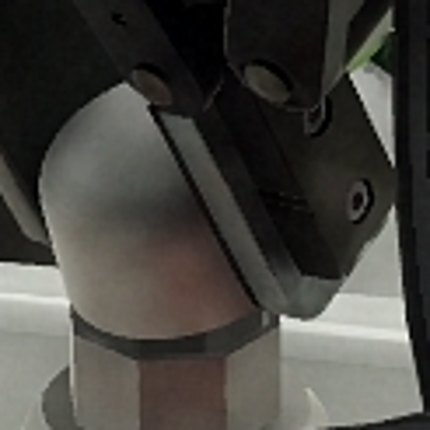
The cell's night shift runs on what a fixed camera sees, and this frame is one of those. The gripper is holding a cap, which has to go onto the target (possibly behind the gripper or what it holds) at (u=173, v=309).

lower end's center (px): [193, 245]
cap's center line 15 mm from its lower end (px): [156, 149]
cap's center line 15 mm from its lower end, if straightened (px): [192, 131]
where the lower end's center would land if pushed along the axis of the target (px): [194, 317]
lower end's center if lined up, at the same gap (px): [172, 237]

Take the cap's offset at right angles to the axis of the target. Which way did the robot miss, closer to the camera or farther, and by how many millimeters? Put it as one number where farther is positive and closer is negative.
-2.0 mm

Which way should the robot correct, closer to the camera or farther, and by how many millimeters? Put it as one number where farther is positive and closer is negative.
+2.0 mm

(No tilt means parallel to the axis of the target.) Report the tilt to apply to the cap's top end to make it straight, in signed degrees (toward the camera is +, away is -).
-12°

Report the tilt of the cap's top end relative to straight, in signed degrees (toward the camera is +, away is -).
+12°

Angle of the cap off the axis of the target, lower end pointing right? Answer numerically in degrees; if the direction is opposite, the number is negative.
16

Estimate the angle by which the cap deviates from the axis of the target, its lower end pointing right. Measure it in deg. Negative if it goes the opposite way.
16
